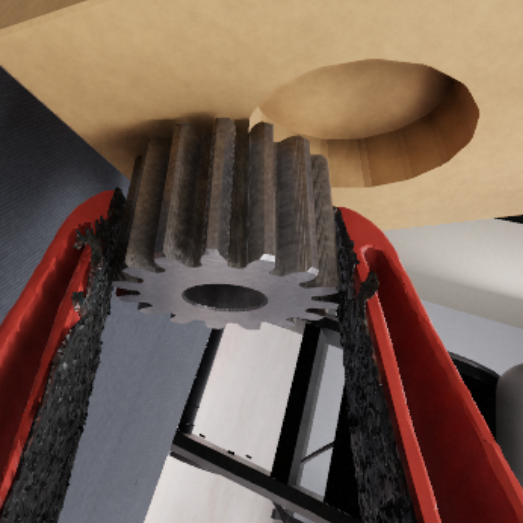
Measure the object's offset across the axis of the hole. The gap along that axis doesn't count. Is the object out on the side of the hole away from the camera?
Yes
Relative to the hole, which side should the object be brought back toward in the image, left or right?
Right
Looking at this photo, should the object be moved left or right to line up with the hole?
It should be moved right.
